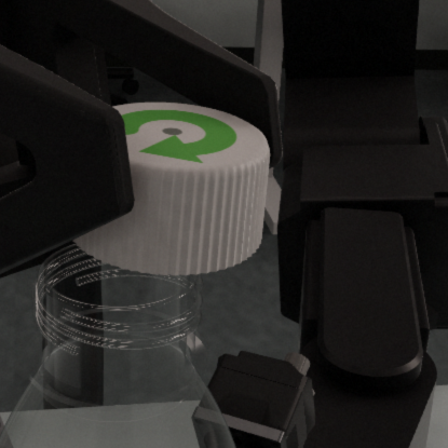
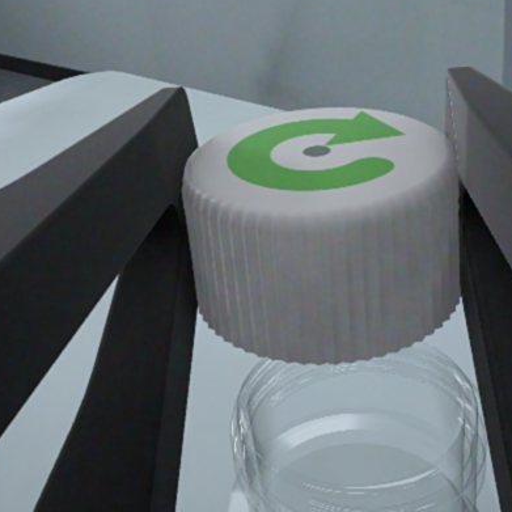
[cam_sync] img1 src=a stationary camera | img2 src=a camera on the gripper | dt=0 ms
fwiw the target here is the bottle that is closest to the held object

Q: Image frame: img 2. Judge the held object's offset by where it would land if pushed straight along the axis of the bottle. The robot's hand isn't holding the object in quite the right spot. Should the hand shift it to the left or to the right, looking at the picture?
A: It should shift it to the right.

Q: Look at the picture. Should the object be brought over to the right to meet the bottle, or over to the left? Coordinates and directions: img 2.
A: right

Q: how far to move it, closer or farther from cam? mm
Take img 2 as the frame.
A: closer, 8.7 mm

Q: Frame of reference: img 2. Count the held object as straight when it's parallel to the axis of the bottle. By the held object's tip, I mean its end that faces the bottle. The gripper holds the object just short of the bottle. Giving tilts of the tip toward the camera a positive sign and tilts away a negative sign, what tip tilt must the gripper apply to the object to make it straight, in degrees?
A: -2°

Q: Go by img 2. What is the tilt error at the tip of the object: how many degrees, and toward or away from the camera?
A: 2° toward the camera

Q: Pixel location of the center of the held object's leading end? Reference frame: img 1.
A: (165, 229)

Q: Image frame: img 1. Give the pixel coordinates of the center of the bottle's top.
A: (118, 270)

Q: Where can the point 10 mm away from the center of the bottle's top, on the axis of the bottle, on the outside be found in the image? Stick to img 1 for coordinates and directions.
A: (119, 217)

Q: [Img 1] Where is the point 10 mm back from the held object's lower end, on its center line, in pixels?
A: (169, 172)

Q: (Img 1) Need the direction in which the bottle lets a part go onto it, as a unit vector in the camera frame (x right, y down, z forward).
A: [-0.06, 0.91, 0.40]

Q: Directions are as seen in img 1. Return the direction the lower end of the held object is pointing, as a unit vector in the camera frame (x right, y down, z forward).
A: [-0.09, 0.90, 0.42]

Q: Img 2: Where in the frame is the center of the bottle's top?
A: (353, 398)

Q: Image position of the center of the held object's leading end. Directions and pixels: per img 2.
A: (327, 281)

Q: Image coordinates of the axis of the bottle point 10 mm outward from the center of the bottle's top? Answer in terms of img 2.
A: (349, 326)

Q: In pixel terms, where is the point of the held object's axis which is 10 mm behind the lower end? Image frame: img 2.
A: (321, 206)

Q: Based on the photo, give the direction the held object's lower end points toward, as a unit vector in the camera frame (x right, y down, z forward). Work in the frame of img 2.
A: [0.10, 0.93, 0.36]

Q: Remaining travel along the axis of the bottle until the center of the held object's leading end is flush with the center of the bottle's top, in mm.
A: 10.2 mm

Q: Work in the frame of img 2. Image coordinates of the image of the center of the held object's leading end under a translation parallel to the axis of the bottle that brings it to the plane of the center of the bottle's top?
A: (332, 350)

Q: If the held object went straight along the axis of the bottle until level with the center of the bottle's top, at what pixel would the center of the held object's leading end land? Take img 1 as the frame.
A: (163, 284)
